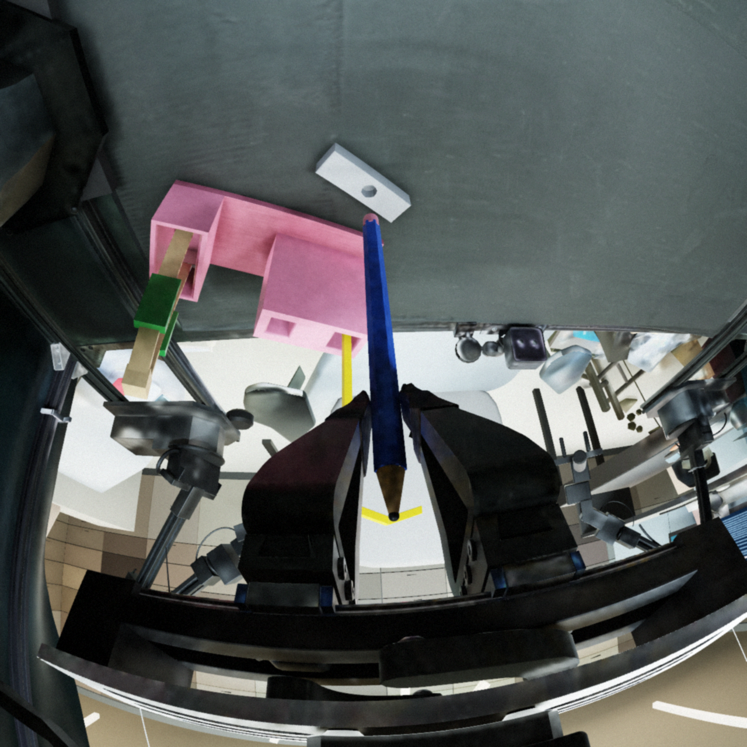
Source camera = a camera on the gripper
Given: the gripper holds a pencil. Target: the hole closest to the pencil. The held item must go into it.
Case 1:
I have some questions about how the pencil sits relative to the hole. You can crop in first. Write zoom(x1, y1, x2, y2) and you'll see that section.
zoom(320, 160, 430, 270)
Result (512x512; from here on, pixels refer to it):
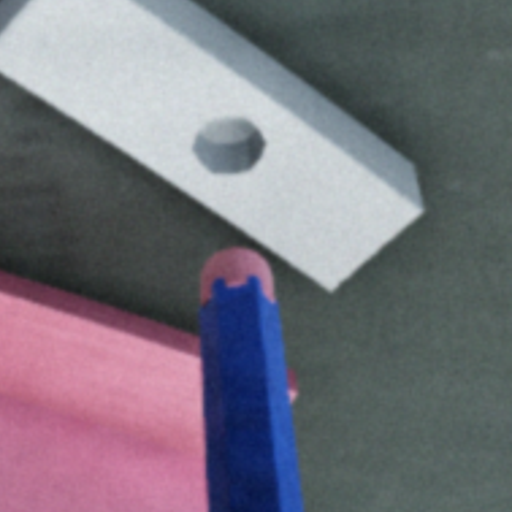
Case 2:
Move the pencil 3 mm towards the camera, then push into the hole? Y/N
No. Swing the pencil's back end 10° away from the camera, pivoting on its leading end. Then make that move, and slide it straight in.
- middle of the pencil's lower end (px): (235,276)
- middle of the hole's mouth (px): (229,146)
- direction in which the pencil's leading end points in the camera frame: [-0.04, -0.76, 0.65]
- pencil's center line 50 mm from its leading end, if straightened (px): (251,502)
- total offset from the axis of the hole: 3 mm
